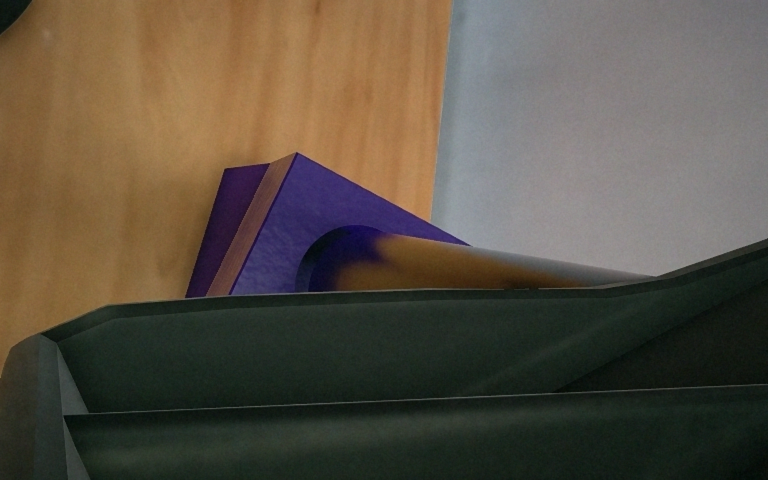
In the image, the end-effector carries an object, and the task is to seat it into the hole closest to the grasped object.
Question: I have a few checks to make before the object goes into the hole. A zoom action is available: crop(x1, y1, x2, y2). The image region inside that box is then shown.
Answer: crop(210, 140, 490, 420)
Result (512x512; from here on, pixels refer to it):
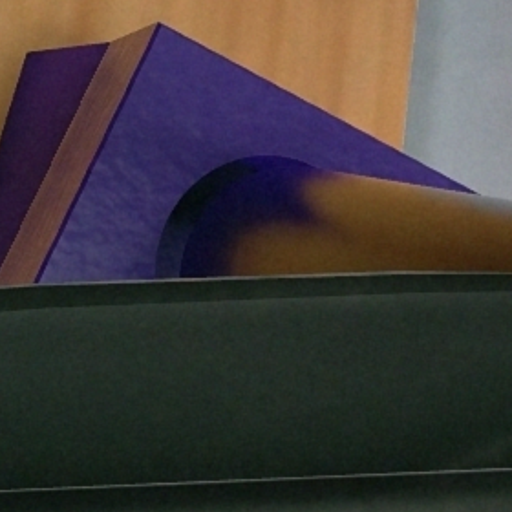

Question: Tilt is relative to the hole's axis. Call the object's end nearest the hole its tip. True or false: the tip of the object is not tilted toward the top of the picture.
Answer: False

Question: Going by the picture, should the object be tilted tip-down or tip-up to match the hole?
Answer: tip-down

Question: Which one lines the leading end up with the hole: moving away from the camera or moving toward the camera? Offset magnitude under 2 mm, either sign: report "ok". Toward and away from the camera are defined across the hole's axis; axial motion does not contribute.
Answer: away

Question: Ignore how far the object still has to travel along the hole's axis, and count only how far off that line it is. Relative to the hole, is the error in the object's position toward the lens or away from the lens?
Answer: Toward the lens
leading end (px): [287, 277]
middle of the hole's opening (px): [267, 270]
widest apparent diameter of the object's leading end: 226 px
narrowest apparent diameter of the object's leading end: 212 px
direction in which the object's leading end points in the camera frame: [-0.33, -0.06, 0.94]
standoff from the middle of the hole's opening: 17.8 mm
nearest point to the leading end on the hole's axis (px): [304, 277]
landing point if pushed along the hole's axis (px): [251, 271]
